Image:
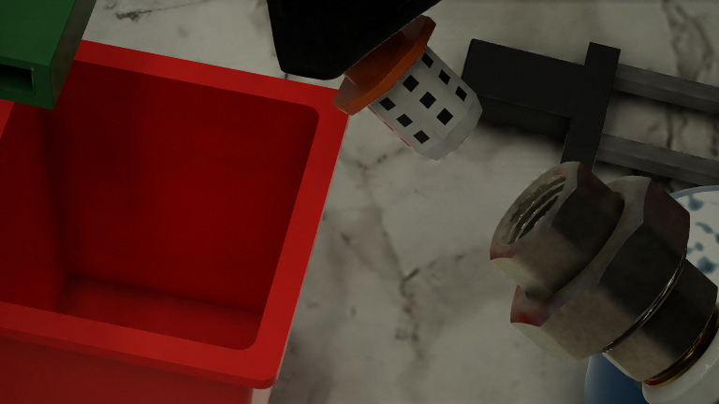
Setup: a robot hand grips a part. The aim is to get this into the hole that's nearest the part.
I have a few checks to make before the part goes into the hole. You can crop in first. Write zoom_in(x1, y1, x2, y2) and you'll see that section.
zoom_in(360, 0, 650, 290)
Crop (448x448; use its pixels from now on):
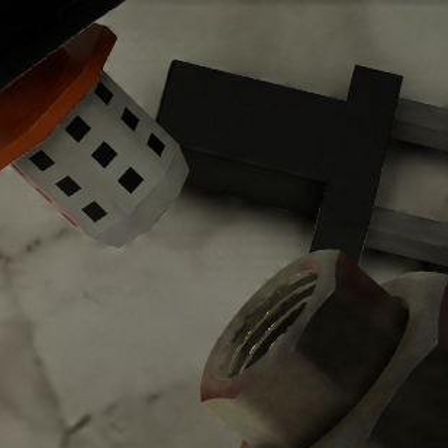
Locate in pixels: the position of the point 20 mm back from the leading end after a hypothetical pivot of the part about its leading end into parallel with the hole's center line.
(39, 111)
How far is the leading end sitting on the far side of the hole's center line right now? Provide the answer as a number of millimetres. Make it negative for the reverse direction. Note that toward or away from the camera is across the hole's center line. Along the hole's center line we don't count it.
1.2
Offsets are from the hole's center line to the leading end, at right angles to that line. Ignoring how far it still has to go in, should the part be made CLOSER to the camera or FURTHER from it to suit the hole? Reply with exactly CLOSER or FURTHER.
CLOSER
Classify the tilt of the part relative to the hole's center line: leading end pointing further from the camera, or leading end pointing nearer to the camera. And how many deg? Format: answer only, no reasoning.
further, 2°
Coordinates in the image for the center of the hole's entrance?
(264, 321)
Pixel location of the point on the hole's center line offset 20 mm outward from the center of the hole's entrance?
(157, 227)
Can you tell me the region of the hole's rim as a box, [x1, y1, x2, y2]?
[216, 266, 314, 376]
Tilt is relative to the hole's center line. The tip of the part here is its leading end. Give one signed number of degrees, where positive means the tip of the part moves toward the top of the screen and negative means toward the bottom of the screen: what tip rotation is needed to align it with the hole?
3
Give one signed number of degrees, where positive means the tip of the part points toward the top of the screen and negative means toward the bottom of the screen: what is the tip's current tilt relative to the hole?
-3
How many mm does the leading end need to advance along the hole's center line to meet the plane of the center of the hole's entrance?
22.3 mm
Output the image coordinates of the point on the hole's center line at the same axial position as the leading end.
(144, 216)
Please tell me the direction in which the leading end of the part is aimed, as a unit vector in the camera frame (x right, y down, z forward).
[0.70, 0.66, 0.28]
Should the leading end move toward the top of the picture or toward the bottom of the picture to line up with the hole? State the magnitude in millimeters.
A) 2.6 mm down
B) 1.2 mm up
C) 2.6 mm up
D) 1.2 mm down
D
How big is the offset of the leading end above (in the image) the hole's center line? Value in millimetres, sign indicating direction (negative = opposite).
1.2
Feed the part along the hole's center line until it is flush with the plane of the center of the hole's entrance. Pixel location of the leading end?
(268, 313)
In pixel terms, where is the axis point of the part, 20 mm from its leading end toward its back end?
(44, 107)
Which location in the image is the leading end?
(148, 208)
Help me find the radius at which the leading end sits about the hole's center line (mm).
1.7 mm
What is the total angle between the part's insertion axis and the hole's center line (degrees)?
3°
